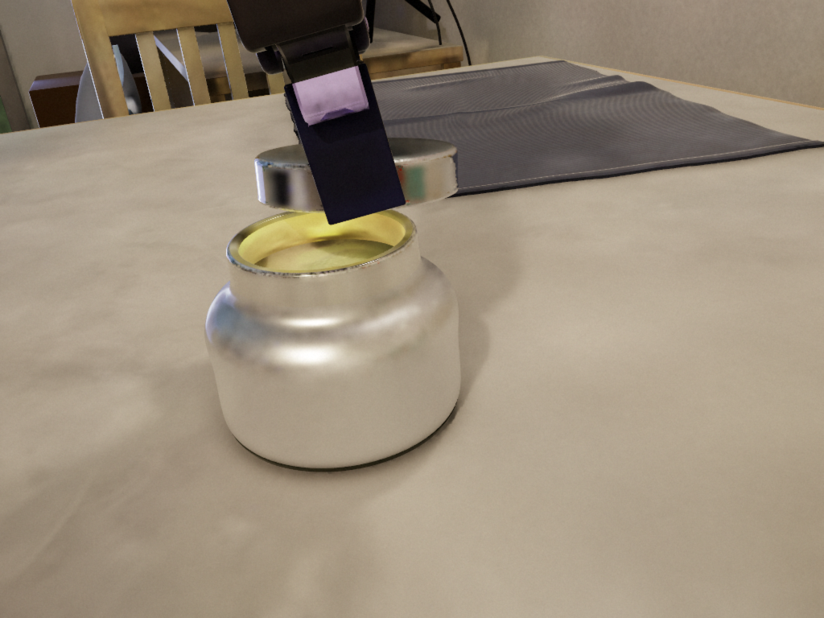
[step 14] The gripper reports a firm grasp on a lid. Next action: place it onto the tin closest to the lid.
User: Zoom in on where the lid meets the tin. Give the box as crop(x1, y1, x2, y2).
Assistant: crop(160, 0, 580, 420)
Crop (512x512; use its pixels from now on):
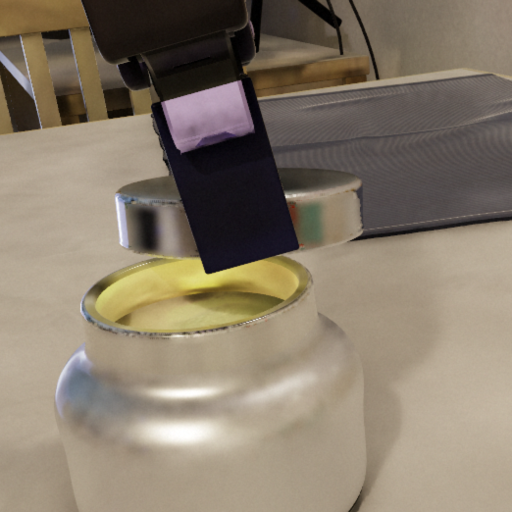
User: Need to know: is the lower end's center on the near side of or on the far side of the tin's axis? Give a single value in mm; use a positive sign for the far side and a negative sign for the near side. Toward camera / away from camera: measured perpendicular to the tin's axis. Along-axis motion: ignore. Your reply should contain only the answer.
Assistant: +12
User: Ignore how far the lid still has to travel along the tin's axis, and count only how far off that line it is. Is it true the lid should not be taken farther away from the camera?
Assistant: Yes
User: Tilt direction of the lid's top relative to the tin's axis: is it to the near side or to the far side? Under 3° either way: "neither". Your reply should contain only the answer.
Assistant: far side
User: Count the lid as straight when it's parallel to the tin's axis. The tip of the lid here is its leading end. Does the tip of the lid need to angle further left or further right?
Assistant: Further right
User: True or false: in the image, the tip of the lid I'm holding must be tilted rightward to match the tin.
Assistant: True
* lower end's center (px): [242, 234]
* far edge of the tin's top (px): [195, 249]
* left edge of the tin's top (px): [78, 299]
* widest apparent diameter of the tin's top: 233 px
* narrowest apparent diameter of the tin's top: 83 px
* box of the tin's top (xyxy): [80, 247, 312, 335]
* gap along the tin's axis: 9 mm
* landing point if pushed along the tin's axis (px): [246, 265]
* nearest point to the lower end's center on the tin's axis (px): [192, 254]
